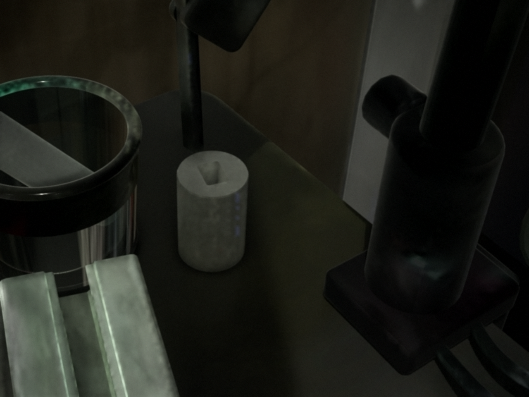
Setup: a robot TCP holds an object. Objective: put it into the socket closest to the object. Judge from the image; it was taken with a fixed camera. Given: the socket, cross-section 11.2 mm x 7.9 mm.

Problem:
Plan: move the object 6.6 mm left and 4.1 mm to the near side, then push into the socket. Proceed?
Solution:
No. That move goes the wrong way. Tilt the object's top 3° right and 14° to the near side, pivoting on its bottom. Twist it 13° clockwise, as seen from its top. Shift the object 6.6 mm right and 4.1 mm to the near side. Then guide it straight in.

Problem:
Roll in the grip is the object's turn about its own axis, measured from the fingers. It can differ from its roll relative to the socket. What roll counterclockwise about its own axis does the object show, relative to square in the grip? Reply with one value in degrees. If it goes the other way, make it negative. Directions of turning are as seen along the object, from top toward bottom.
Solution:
12
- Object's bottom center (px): (193, 148)
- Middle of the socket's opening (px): (212, 173)
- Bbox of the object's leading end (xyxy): [182, 143, 204, 154]
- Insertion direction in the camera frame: [-0.05, 0.74, 0.67]
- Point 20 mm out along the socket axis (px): (213, 126)
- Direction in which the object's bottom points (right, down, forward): [0.01, 0.87, 0.48]
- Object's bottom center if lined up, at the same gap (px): (212, 156)
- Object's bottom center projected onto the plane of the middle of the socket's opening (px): (193, 165)
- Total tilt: 14°
